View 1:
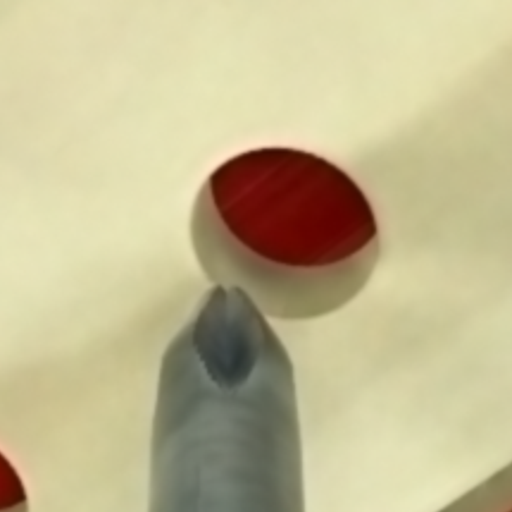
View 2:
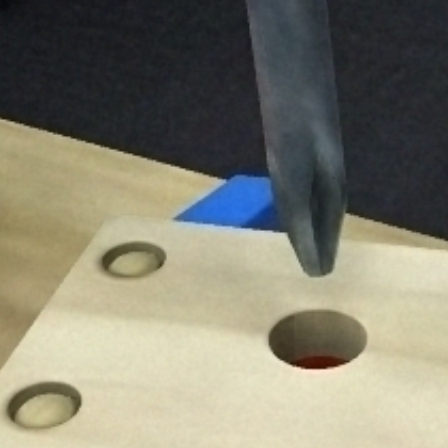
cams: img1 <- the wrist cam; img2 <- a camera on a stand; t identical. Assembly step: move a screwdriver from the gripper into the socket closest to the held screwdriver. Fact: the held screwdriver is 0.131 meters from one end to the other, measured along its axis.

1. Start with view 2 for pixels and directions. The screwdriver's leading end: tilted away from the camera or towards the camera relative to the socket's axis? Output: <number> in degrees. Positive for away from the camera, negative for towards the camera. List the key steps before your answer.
If it were straight, the screwdriver would be seen about 55° from end-on
It's seen about 64° from end-on
Its rear end leans 64 - 55 = 9° away from the camera, so its leading end points towards the camera
Answer: -9
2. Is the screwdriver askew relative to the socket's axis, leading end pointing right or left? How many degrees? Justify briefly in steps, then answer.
Leading end at (319, 272)
30 mm back along its center line: (294, 70)
If it were straight, that would be at (312, 82)
The difference has a component of 16.9 px left
At about 7.65 px/mm, that's 16.9 / 7.65 = 2.2 mm
Its rear end leans asin(2.2 / 30) = 4° that way, so its leading end points right
Answer: right, 4 deg
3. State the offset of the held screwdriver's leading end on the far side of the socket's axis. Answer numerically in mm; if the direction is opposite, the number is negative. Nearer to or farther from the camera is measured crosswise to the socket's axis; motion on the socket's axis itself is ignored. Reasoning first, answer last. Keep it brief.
View 2: leading end at (319, 272), socket at (317, 337)
View 1: leading end at (225, 307), socket at (283, 237)
Let g be the gap along the axis, d the offset away from view 2's camera, and s the offset to the right in view 2
s ≈ 0.6 mm
In view 2 it looks 9.2 mm out along the axis: 0.79 g + 0.61 d = 9.2
In view 1 it looks -2.6 mm across the axis (right is positive): 0.96 d - 0.29 s = -2.6
Solving: g = 13.6 mm, d = -2.5 mm
Answer: -2.5
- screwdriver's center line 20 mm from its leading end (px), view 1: (226, 455)
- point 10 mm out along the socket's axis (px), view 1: (265, 297)
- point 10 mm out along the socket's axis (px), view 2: (315, 282)
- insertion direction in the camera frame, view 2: [0.03, 0.81, 0.58]
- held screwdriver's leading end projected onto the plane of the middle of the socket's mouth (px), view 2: (322, 347)
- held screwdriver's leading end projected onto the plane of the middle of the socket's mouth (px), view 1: (252, 224)
